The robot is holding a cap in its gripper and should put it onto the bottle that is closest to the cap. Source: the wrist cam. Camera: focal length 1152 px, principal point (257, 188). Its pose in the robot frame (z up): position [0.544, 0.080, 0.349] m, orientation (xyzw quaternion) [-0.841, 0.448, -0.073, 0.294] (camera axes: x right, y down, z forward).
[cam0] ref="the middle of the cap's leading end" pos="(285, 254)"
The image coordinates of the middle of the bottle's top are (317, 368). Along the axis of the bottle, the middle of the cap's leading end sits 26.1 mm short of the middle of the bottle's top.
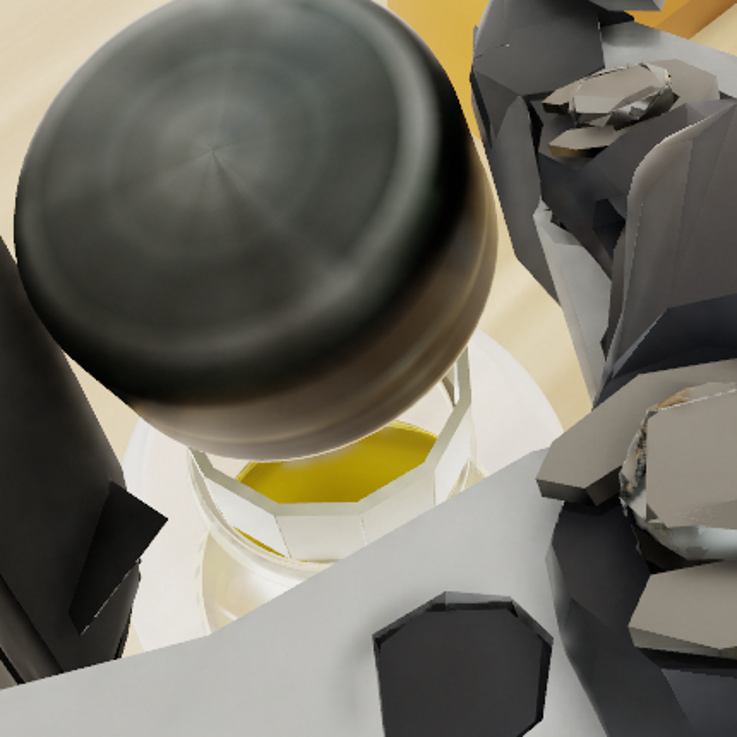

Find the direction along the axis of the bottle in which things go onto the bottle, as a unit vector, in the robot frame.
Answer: [0.00, 0.00, -1.00]

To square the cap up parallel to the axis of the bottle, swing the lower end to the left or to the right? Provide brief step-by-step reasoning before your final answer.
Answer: Lower end at (285, 254)
10 mm back along its center line: (251, 205)
If it were straight, that would be at (272, 197)
The difference has a component of 22.4 px to the left
At about 11.06 px/mm, that's 22.4 / 11.06 = 2.0 mm
Its rear end leans asin(2.0 / 10) = 12° that way, so its lower end points to the right
So: left

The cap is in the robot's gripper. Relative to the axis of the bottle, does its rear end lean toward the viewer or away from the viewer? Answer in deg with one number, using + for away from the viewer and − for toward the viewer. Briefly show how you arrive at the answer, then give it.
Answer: Lower end at (285, 254)
10 mm back along its center line: (251, 205)
If it were straight, that would be at (272, 197)
The difference has a component of 2.0 px toward the viewer
At about 9.11 px/mm, that's 2.0 / 9.11 = 0.2 mm
Its rear end leans asin(0.2 / 10) = 1° that way, so its lower end points away from the viewer
So: -1

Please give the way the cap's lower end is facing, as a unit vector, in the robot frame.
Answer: [0.16, -0.12, -0.98]

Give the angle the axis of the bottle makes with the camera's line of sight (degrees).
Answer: 26 deg

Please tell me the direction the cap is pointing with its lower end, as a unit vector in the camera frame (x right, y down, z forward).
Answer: [0.33, 0.49, 0.81]

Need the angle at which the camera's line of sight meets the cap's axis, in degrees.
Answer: 32 deg

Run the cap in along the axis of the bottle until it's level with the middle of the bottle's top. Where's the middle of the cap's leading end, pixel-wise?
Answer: (312, 370)

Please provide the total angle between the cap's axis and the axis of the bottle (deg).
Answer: 12 deg
